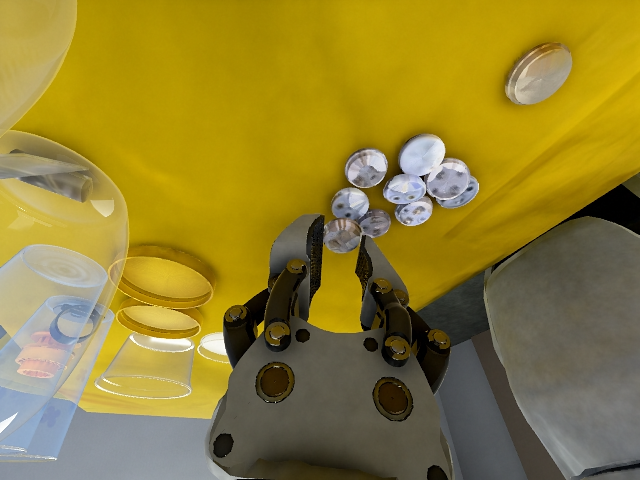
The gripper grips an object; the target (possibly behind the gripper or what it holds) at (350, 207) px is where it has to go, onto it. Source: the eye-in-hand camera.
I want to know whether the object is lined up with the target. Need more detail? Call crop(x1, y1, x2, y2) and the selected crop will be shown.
crop(280, 150, 400, 270)
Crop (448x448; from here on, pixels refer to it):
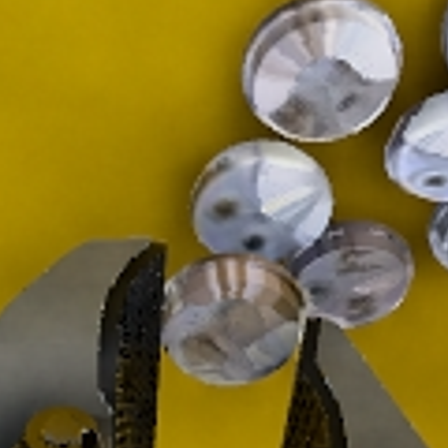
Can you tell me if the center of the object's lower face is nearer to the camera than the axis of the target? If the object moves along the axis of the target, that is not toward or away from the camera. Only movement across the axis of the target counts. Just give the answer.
No
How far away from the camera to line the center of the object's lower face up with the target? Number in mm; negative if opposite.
-6
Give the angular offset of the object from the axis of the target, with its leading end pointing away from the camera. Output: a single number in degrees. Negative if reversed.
9
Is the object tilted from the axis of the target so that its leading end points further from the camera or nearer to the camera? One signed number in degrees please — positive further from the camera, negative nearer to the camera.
9
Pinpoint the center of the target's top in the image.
(261, 213)
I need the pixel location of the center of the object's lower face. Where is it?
(229, 311)
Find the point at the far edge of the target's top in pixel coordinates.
(266, 264)
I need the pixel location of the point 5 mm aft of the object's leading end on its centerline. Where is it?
(231, 329)
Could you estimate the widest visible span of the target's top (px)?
144
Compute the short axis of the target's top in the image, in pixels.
106
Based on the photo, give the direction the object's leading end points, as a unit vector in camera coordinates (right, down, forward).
[-0.01, -0.63, 0.78]
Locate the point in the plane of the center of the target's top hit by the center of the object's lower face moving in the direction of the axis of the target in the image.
(222, 241)
